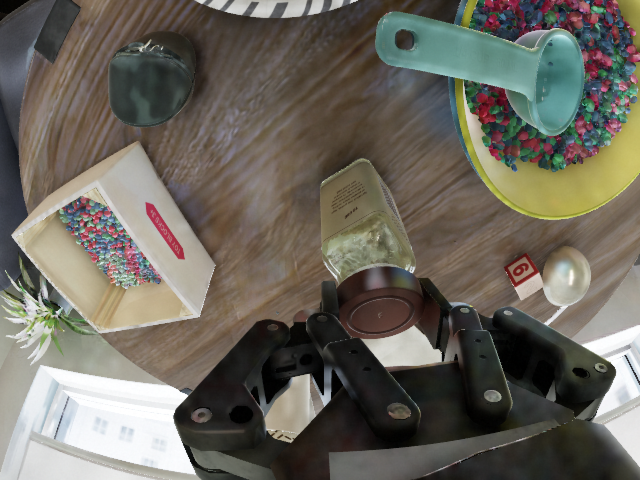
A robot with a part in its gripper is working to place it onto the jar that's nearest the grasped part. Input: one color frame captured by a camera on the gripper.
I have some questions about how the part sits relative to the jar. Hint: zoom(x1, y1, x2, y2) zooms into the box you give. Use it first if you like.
zoom(300, 210, 460, 370)
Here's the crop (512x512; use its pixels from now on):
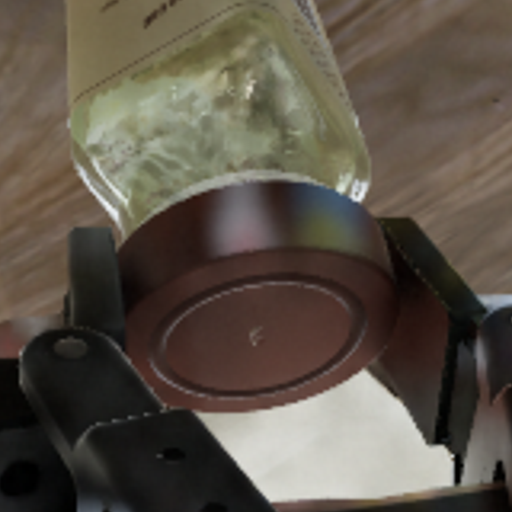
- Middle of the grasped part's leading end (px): (246, 275)
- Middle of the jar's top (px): (244, 258)
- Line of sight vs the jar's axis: 48°
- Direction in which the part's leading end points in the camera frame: [-0.03, -0.68, 0.73]
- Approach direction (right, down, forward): [-0.02, -0.62, 0.78]
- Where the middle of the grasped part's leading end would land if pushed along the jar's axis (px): (243, 258)
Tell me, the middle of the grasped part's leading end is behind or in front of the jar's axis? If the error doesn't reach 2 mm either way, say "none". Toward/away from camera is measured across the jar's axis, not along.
none
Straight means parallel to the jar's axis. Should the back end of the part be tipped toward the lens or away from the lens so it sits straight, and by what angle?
Toward the lens, 5°
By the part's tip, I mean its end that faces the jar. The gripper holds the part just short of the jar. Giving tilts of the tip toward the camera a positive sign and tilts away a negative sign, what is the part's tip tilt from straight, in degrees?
+5°
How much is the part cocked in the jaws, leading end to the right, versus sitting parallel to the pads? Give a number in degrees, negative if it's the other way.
0
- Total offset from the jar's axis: 0.000 m
